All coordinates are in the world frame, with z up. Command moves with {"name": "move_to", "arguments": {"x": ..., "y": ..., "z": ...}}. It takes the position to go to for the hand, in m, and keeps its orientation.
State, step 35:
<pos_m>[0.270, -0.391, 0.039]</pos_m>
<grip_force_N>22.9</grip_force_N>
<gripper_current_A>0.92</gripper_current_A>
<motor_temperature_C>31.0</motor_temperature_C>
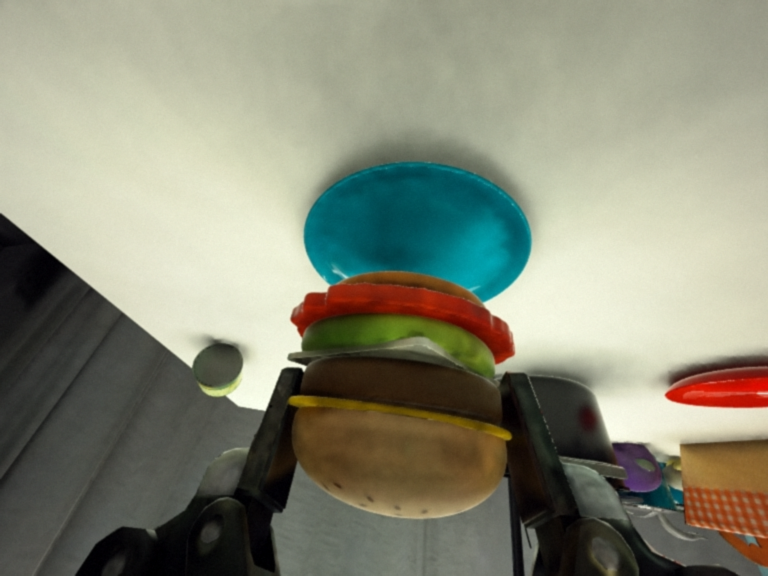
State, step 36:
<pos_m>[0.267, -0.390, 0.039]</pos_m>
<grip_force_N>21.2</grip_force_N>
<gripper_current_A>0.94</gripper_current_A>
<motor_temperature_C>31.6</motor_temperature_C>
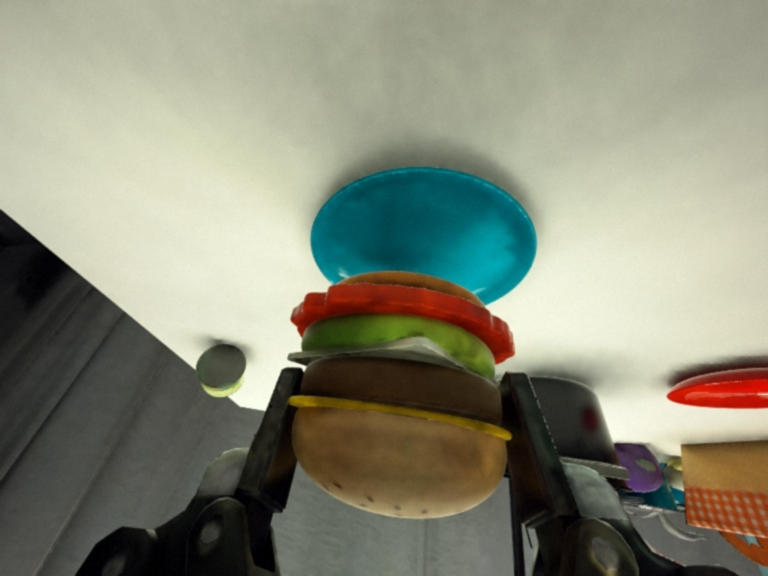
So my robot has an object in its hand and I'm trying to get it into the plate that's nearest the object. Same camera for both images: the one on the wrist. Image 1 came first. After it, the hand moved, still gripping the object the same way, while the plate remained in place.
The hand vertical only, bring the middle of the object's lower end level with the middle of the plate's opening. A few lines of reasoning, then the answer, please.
Now at [0.267, -0.390, 0.039]
Move by [0.000, 0.000, -0.026]
x: 0.267 + 0.000 = 0.267
y: -0.390 + 0.000 = -0.390
z: 0.039 - 0.026 = 0.013
Answer: {"name": "move_to", "arguments": {"x": 0.267, "y": -0.390, "z": 0.013}}
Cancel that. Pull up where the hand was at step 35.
[0.270, -0.391, 0.039]
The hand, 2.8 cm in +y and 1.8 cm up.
{"name": "move_to", "arguments": {"x": 0.267, "y": -0.362, "z": 0.057}}
